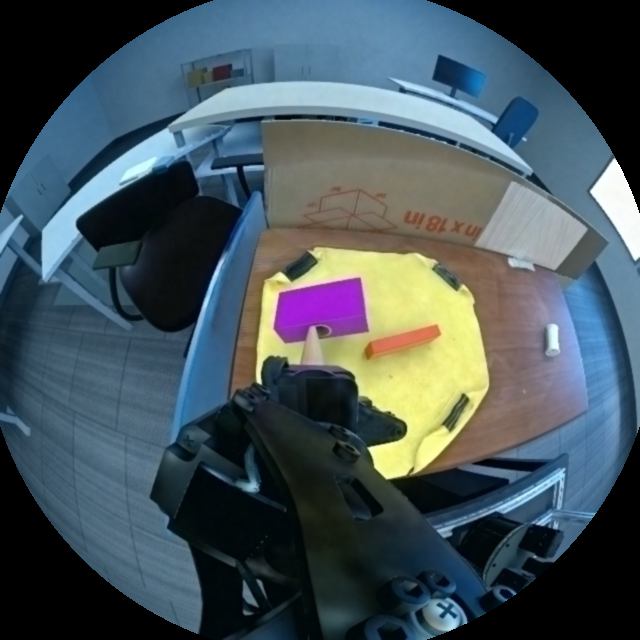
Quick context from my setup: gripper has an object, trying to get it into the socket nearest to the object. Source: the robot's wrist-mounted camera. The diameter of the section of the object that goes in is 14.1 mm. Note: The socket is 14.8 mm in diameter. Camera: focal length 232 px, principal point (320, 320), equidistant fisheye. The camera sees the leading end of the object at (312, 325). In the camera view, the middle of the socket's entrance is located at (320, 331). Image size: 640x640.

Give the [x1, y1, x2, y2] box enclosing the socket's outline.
[311, 326, 329, 335]
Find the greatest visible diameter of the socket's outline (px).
18 px
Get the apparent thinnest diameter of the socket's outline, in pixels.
10 px
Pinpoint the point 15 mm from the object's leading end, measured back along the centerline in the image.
(312, 343)
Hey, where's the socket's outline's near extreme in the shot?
(320, 326)
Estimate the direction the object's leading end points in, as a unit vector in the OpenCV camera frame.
[0.02, -0.95, 0.32]
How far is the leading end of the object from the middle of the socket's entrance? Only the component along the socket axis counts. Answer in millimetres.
0 mm
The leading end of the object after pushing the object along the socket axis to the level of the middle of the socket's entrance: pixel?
(312, 325)
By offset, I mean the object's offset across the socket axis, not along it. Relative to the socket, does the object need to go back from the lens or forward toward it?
Back from the lens, 8 mm.
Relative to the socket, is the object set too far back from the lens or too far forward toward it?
Too far forward toward the lens, 8 mm.
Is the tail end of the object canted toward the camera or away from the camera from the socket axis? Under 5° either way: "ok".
Away
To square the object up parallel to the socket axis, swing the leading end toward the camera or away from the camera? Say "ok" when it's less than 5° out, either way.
Away
